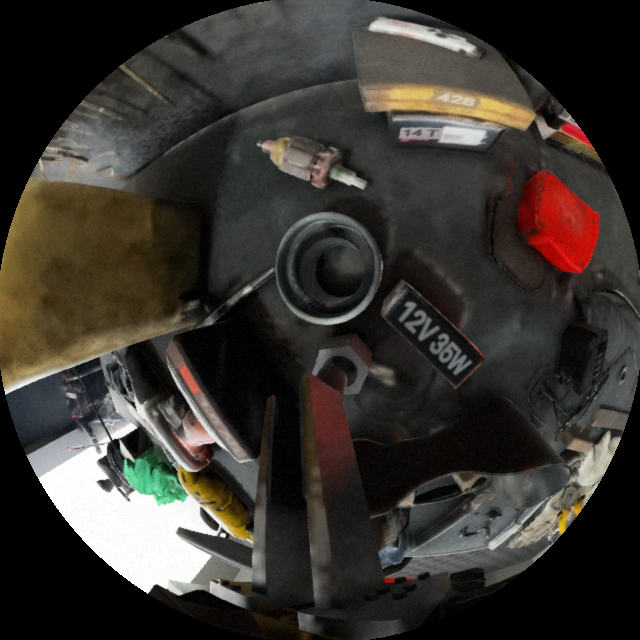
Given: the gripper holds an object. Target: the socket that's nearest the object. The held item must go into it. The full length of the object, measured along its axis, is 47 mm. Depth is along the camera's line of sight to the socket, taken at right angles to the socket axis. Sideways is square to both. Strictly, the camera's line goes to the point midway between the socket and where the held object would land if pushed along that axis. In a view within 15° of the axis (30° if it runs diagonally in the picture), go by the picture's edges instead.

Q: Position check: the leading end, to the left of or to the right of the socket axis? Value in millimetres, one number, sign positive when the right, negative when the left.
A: -2.5
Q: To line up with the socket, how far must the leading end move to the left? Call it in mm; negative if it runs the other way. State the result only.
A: -2.5
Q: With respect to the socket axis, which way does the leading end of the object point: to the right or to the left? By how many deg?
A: left, 4°
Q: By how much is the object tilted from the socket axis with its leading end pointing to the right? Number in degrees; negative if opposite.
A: -4
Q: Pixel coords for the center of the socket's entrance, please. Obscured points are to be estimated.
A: x=339, y=372
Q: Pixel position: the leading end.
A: x=331, y=378
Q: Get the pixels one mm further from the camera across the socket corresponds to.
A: 1.3
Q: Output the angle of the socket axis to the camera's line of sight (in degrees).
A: 26°
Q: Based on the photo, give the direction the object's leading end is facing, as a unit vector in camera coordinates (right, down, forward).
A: [0.24, -0.27, 0.93]
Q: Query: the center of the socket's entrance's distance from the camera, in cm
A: 15.1 cm
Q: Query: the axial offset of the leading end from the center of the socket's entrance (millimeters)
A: 10.1 mm
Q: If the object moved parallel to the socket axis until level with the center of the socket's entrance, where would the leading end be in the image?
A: x=335, y=372
